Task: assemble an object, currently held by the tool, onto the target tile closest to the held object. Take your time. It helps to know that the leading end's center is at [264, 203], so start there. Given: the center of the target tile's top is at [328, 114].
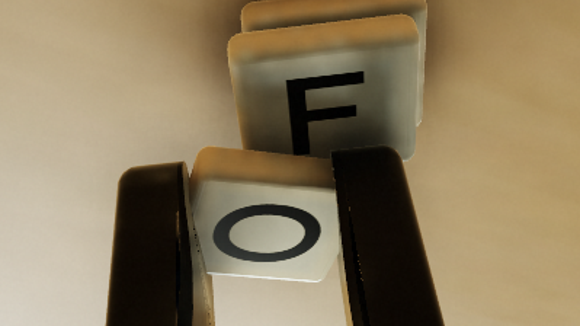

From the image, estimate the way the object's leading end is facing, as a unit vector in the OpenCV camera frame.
[-0.06, -0.70, 0.72]
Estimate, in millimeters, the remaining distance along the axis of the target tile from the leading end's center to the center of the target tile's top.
1.0 mm
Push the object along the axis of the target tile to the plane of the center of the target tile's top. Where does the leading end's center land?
[264, 196]
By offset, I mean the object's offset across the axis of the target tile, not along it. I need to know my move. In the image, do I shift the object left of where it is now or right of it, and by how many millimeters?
Right of it, 8.0 mm
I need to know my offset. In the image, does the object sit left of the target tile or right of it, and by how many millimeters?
Left of it, 8.0 mm
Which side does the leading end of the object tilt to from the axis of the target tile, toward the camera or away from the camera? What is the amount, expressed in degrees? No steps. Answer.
3 degrees toward
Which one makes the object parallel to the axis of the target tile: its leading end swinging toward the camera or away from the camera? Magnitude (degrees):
3 degrees away
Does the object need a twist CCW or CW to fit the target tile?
It needs a 20° twist CCW.
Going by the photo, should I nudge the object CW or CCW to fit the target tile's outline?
Nudge it 20° CCW.
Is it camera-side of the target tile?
No.
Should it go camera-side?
Yes.
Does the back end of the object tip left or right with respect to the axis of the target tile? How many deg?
0 degrees
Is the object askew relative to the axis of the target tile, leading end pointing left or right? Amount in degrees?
0 degrees
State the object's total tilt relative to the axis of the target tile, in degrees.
3
